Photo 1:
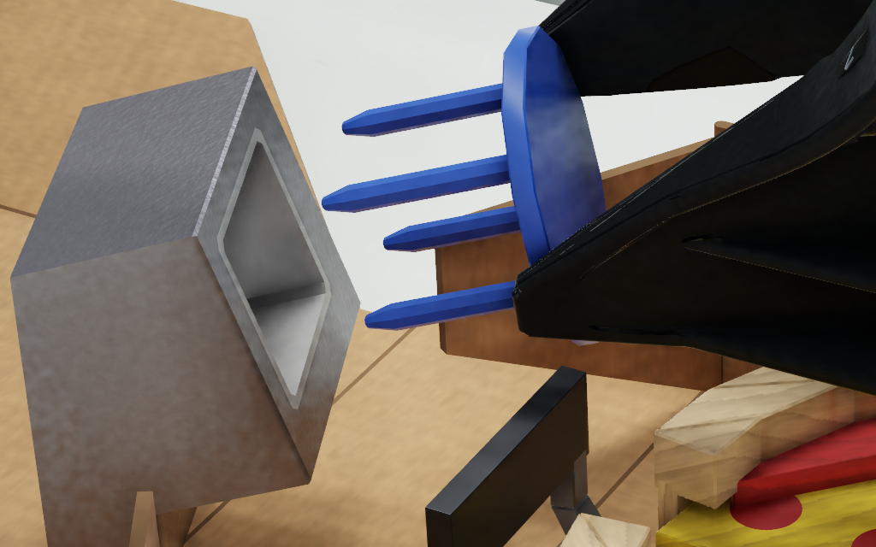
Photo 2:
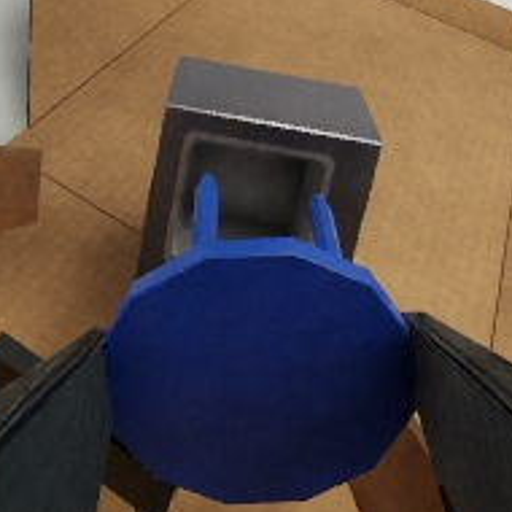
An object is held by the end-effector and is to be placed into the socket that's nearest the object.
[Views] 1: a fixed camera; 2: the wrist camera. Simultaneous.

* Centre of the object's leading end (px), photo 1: [354, 224]
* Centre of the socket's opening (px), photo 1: [276, 267]
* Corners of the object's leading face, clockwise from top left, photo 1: [341, 118], [387, 246], [367, 333], [319, 202]
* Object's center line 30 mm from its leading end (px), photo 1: [524, 192]
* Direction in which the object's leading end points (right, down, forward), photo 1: [-0.95, 0.18, 0.25]
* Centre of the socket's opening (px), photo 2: [247, 210]
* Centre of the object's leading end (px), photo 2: [251, 233]
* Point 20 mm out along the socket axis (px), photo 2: [247, 263]
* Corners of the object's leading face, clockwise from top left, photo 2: [202, 171], [324, 192], [296, 293], [180, 273]
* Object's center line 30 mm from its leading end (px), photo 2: [256, 347]
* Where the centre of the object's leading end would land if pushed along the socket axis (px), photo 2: [250, 192]
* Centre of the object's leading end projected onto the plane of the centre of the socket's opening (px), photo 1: [265, 244]
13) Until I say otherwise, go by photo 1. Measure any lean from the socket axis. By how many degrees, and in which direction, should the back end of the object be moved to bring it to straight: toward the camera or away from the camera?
3°, toward the camera
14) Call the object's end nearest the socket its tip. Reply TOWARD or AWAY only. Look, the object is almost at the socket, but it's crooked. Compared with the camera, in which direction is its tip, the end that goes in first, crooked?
TOWARD
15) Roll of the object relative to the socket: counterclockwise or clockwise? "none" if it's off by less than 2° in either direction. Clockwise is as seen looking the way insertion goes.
none
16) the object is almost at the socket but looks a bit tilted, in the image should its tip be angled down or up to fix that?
its tip should be angled down.
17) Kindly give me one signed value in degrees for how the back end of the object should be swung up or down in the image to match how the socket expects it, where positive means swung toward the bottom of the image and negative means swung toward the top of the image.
-2°
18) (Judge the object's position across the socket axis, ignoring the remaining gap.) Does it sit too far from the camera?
No.
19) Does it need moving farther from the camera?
Yes.
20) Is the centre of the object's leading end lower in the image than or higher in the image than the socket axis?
Higher
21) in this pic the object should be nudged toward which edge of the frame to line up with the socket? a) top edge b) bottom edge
b
